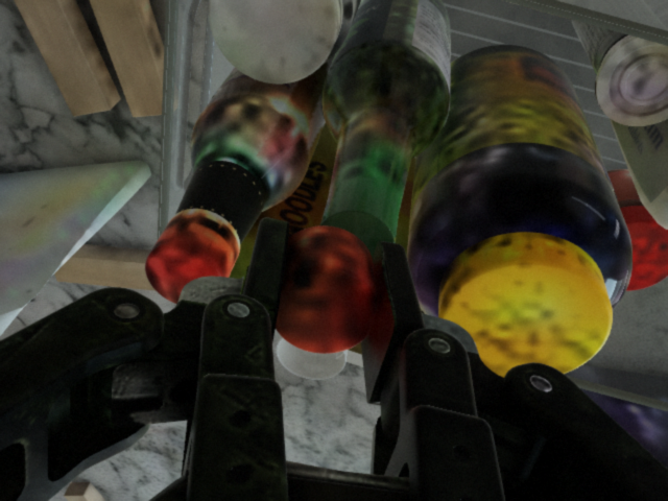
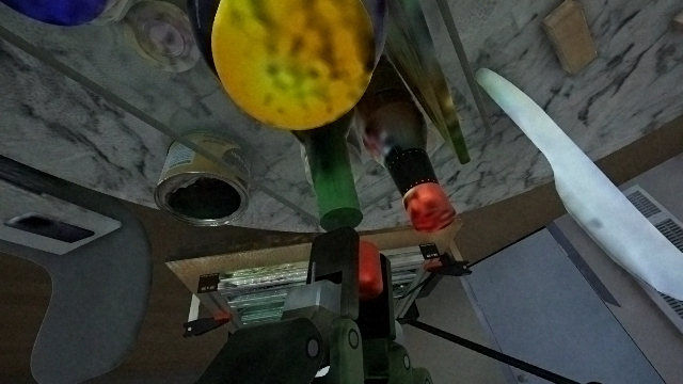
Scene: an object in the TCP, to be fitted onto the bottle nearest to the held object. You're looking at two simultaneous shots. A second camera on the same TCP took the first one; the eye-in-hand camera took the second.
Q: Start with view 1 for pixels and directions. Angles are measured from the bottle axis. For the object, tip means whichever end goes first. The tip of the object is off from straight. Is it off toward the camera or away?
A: away

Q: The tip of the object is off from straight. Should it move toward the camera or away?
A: toward

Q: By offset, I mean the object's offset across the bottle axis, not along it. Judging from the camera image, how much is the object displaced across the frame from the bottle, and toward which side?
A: 6.5 mm toward the left

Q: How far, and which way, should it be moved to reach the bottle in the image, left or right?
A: 6.5 mm right

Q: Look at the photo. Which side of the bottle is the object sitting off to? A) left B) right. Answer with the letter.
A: A

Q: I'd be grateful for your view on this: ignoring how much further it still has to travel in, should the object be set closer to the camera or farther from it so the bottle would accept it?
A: farther

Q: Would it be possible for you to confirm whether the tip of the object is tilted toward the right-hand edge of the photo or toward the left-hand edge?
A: It is tilted toward the left-hand edge.

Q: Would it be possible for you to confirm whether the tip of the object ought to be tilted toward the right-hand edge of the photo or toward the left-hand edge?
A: It ought to be tilted toward the right-hand edge.

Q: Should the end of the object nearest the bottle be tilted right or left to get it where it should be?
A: right
